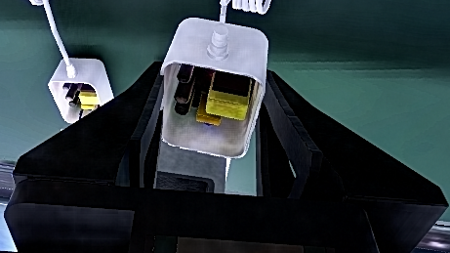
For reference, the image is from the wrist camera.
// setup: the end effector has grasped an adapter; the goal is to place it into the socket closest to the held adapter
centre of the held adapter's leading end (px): [206, 128]
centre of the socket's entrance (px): [173, 199]
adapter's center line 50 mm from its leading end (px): [220, 39]
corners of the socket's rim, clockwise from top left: [144, 172], [210, 182], [205, 229], [133, 219]
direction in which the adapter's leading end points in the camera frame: [-0.07, 0.70, 0.71]
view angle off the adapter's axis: 36°
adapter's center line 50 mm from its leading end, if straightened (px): [221, 35]
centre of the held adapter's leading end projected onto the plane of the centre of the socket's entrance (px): [193, 203]
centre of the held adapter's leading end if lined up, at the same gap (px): [180, 124]
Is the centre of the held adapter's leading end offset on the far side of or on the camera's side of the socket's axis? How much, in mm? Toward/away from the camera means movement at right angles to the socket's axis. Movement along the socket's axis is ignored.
camera's side, 0.2 mm
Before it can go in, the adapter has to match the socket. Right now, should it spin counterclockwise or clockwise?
counterclockwise
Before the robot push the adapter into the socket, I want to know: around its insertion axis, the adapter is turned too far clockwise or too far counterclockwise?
Too far clockwise
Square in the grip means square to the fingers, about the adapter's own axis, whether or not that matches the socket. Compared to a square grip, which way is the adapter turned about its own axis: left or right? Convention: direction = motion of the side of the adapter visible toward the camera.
left
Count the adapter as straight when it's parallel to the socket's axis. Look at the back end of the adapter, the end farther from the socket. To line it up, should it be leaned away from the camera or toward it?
Away
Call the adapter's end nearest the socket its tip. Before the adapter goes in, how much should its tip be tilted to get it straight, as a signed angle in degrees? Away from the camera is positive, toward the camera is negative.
-2°
